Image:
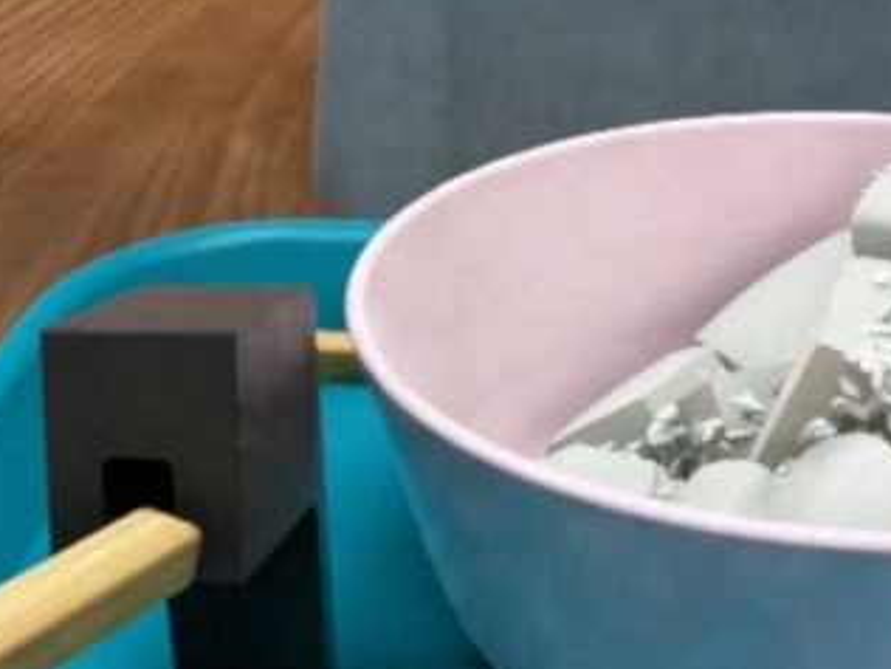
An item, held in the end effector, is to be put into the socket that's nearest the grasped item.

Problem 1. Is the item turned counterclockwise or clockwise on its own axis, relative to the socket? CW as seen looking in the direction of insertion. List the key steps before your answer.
Across its leading end, its midline runs from [140, 531] to [200, 556]
Matched to the socket, that would run from [140, 539] to [200, 548]
So it's rolled about 15° clockwise
So: Clockwise
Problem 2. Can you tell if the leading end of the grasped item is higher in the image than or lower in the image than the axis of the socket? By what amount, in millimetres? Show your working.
Leading end at [170, 543], socket at [138, 495]
Gap along the axis ≈ 5.0 mm
Pushed straight in, it lands at [184, 531]
Its miss has a component of 32.2 px down in the image
Scale that way ≈ 9.42 px/mm
Offset = 32.2 / 9.42 = 3.4 mm
So: 3.4 mm lower
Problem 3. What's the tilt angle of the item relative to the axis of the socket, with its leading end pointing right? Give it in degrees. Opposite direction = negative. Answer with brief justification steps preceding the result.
Leading end at [170, 543]
10 mm back along its center line: [116, 576]
If it were straight, that would be at [139, 572]
The difference has a component of 23.3 px left
At about 10.08 px/mm, that's 23.3 / 10.08 = 2.3 mm
Its back end leans asin(2.3 / 10) = 13° that way, so its leading end points right
So: 13
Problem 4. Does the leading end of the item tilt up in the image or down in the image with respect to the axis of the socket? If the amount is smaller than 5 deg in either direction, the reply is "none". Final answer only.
none
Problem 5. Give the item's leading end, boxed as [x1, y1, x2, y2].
[135, 500, 206, 587]
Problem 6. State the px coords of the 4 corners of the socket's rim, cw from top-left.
[101, 457], [172, 459], [175, 533], [104, 529]
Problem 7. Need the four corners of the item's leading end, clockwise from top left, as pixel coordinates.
[146, 500], [206, 524], [194, 587], [135, 562]
